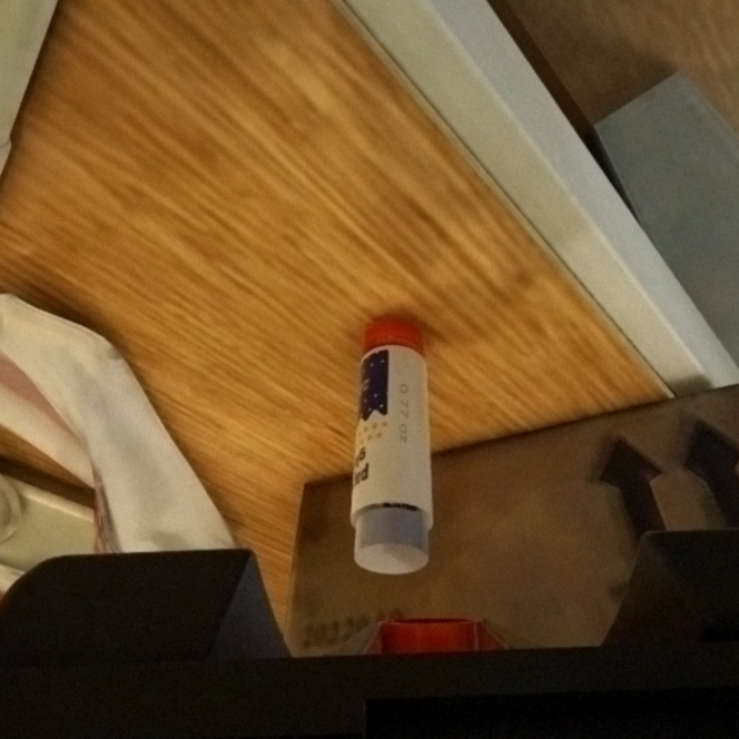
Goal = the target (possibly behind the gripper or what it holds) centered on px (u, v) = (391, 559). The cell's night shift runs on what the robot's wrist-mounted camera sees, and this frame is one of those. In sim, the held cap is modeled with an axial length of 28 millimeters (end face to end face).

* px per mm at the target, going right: 3.4
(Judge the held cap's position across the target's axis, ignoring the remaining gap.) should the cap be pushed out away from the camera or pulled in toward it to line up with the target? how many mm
pushed out away from the camera, 6.6 mm
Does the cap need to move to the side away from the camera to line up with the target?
Yes
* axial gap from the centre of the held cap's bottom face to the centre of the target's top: 18.7 mm
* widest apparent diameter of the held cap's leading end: 102 px
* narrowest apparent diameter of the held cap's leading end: 5 px
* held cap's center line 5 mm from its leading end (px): (430, 642)
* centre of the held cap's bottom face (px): (429, 620)
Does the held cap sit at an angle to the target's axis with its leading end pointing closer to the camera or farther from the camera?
closer
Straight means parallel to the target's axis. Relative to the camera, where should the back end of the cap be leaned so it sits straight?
Toward the camera
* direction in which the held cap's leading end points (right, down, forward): [-0.01, -0.91, 0.41]
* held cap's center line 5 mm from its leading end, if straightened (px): (430, 641)
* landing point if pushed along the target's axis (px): (428, 550)
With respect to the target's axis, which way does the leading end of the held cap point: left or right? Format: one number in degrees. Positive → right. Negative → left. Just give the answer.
-2
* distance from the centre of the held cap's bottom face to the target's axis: 12.7 mm
